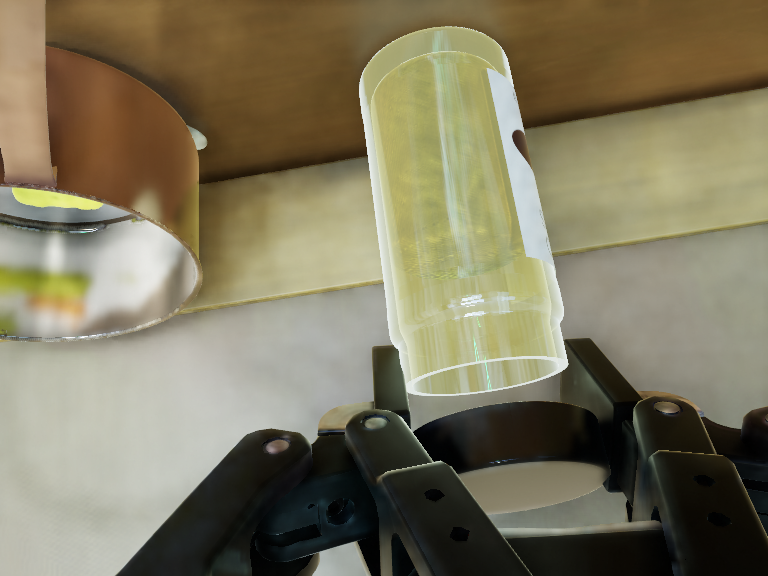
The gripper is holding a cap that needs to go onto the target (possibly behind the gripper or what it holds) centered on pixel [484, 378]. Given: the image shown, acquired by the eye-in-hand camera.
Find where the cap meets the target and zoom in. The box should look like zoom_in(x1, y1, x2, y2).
zoom_in(360, 240, 690, 570)
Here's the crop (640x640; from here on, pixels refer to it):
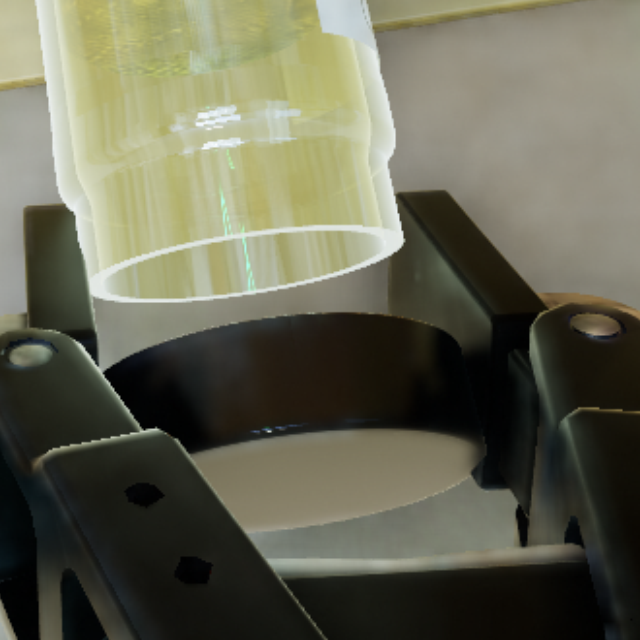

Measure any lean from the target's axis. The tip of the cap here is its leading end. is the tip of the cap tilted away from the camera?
yes

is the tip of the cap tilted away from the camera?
yes

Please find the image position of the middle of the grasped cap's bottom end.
(268, 383)

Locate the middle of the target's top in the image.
(242, 267)

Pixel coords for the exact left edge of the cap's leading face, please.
(84, 410)

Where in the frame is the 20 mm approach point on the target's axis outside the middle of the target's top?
(271, 437)

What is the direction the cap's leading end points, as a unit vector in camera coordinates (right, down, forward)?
[-0.08, -0.85, 0.53]

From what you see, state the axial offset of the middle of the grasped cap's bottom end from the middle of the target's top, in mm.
14.0

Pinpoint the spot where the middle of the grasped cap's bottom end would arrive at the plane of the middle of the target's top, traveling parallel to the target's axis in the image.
(248, 267)
